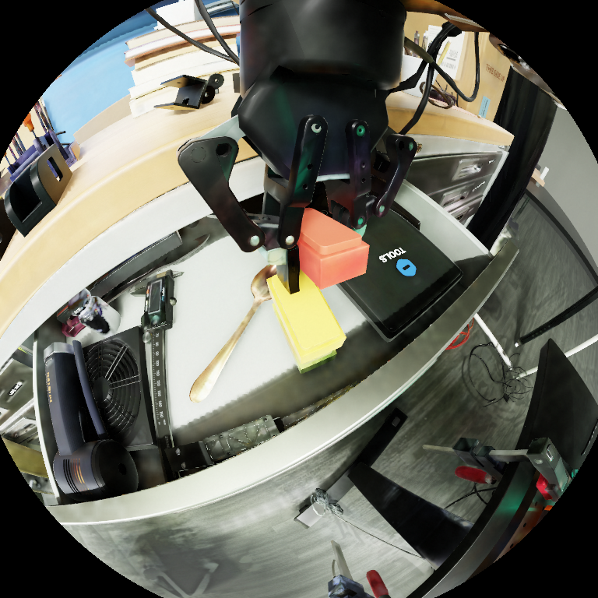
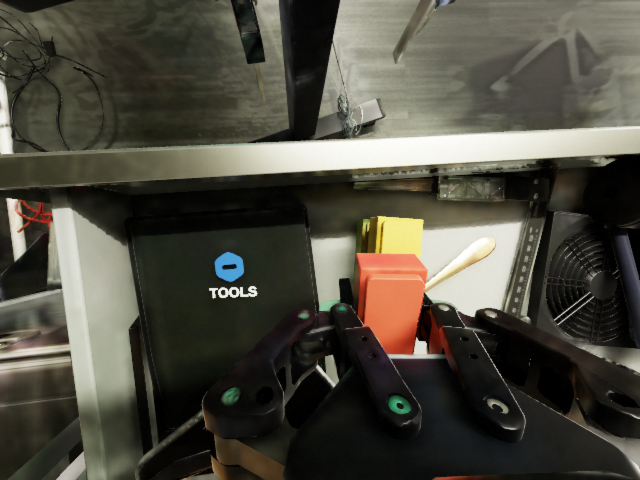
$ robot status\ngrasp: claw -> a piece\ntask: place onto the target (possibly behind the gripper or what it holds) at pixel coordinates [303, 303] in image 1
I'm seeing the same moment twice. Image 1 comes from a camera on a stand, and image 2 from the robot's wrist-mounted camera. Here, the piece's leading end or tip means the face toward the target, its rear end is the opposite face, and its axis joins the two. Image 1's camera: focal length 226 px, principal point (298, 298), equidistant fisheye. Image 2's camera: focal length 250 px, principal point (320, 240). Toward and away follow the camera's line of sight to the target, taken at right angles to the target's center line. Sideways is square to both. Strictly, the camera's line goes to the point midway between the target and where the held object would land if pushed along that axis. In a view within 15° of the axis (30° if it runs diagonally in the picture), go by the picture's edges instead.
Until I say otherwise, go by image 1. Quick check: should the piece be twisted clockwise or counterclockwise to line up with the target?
clockwise

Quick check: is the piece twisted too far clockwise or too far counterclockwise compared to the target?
counterclockwise

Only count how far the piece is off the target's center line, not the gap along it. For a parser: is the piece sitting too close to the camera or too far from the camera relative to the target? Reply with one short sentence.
It is too far from the camera.

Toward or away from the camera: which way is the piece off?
Away from the camera

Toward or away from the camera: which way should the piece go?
Toward the camera

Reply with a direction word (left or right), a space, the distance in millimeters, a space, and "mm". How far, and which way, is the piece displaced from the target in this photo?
right 5.9 mm

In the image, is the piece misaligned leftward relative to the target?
No

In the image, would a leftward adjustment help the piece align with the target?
Yes

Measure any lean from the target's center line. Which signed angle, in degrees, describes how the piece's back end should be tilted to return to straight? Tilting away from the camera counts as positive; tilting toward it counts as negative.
-19°

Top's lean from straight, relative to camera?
19° away from the camera.

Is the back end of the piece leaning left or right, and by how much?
Left, 4°

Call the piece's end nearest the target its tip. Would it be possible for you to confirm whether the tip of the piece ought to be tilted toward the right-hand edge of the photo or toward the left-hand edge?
It ought to be tilted toward the left-hand edge.
